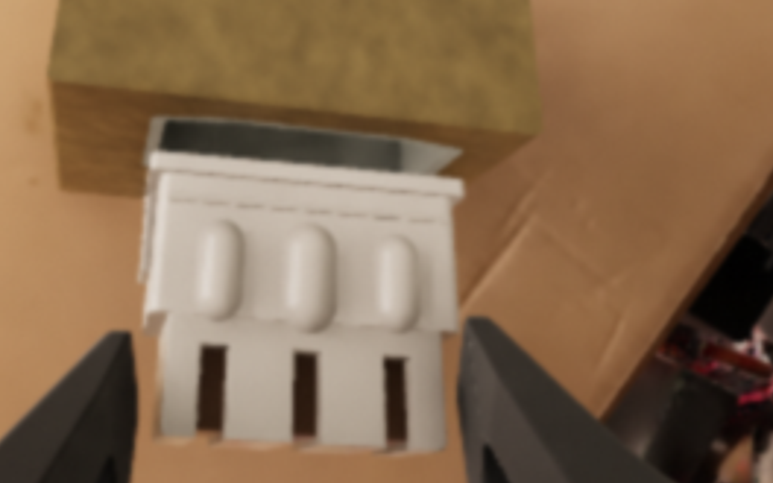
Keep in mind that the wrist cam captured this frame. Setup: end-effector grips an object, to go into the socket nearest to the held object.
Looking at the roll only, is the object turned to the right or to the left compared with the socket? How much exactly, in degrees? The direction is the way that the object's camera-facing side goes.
Left, 1.2°
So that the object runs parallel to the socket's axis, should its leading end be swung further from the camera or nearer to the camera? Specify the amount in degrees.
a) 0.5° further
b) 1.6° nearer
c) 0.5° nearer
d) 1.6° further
b
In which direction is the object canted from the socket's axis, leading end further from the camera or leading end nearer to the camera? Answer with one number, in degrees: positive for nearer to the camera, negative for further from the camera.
-1.6
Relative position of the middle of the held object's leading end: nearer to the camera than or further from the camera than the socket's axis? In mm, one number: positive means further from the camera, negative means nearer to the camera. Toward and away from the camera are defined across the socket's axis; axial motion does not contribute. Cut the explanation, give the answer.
-11.7
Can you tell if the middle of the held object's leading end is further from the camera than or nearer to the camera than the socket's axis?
Nearer
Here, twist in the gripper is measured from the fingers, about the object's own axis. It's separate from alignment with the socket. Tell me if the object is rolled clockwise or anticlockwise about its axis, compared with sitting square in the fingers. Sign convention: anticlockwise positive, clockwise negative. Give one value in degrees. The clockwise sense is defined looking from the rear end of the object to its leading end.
-11.6
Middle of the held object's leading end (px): (296, 188)
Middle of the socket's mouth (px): (295, 158)
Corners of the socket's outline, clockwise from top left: (166, 115), (454, 146), (399, 193), (153, 168)
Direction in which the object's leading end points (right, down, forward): [0.04, -0.89, 0.45]
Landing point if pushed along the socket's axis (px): (297, 132)
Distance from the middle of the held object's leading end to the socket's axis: 11.7 mm
